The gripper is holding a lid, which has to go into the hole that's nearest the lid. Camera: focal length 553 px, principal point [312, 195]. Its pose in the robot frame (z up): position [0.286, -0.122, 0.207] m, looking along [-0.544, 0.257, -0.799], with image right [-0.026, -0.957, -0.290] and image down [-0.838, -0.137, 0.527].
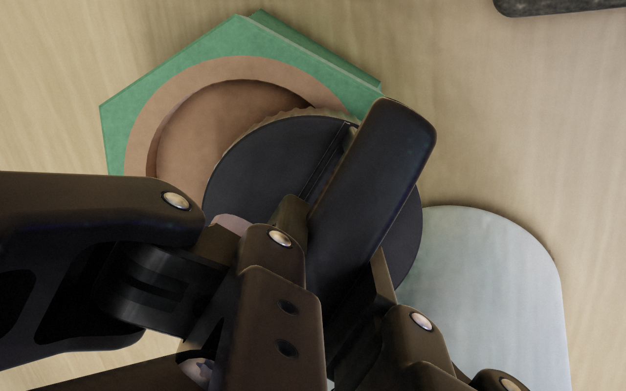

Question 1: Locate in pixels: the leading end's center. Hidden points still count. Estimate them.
[312, 206]
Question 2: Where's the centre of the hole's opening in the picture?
[246, 182]
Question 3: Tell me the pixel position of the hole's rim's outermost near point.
[273, 83]
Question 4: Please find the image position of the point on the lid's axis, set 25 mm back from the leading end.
[311, 231]
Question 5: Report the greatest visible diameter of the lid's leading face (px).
199
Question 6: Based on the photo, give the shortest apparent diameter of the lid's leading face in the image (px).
190
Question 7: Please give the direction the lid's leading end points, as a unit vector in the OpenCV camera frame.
[0.01, -0.28, 0.96]
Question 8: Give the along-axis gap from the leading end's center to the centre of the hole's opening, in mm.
4.6
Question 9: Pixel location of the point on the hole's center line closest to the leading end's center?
[244, 185]
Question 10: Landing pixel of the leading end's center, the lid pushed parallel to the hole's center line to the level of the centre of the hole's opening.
[312, 202]
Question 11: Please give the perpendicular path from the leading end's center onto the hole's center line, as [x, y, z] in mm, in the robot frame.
[7.4, 22.6, 4.1]
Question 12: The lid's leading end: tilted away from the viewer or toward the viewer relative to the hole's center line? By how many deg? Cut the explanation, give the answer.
0°
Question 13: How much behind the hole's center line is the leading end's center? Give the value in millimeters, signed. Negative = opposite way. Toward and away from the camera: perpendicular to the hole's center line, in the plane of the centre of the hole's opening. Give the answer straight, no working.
0.3
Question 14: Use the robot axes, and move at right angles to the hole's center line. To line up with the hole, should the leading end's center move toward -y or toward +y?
+y
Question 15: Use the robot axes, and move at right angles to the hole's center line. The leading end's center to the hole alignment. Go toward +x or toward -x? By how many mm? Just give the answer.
7.4 mm +x
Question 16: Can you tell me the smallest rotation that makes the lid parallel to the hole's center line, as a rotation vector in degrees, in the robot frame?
[0, 0, 0]
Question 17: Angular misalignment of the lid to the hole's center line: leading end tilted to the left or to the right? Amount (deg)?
1° left
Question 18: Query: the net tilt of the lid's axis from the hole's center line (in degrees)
1
